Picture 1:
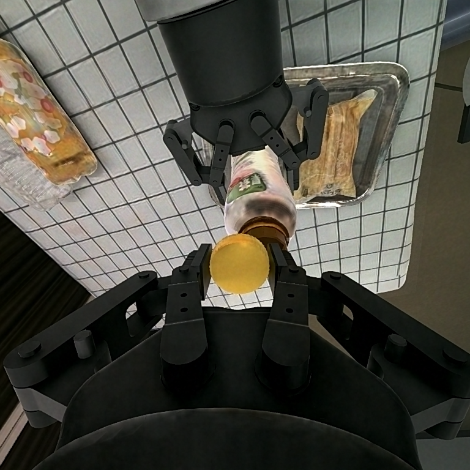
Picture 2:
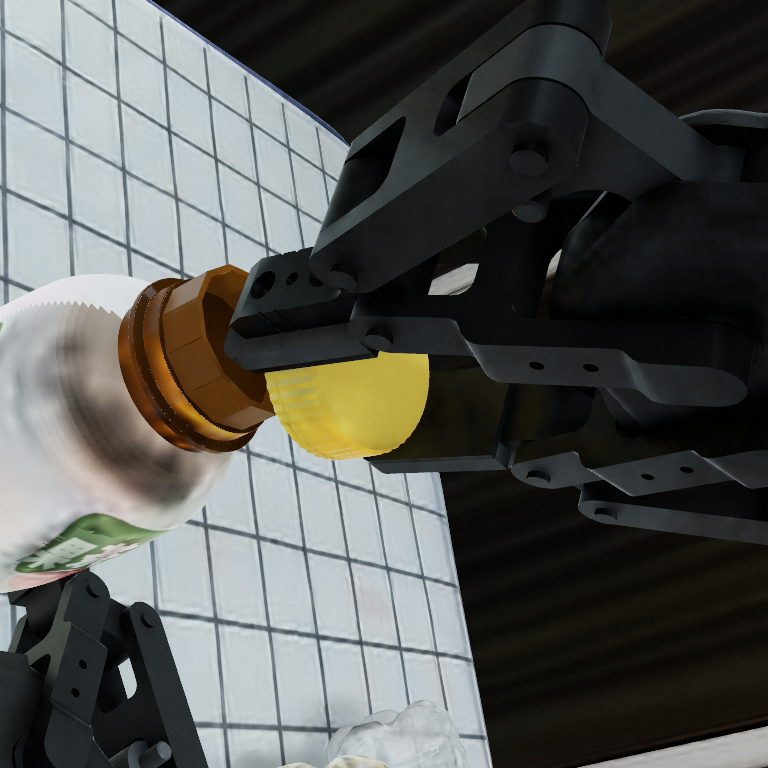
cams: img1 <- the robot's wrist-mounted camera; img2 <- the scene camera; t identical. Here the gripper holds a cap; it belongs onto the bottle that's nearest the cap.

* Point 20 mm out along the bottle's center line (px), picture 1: (266, 274)
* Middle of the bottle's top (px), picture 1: (264, 254)
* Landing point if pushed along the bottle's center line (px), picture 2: (305, 380)
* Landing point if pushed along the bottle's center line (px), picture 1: (239, 253)
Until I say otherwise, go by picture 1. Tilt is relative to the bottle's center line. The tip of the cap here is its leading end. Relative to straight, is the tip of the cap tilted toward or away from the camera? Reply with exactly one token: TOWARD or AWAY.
AWAY
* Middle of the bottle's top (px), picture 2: (253, 338)
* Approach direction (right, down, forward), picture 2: [-0.81, 0.35, 0.47]
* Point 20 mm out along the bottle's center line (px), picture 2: (327, 301)
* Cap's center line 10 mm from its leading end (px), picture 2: (363, 364)
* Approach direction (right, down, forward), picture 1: [0.03, -0.61, 0.80]
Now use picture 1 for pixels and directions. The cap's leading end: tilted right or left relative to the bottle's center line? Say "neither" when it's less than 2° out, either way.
neither
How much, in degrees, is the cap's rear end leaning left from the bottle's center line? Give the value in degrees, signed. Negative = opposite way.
-1.5
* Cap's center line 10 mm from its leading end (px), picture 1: (239, 266)
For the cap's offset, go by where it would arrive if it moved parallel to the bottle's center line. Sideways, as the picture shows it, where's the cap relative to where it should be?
Too far left
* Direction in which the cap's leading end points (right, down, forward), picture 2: [-0.76, 0.10, 0.64]
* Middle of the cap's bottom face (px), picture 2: (329, 369)
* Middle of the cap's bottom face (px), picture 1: (239, 260)
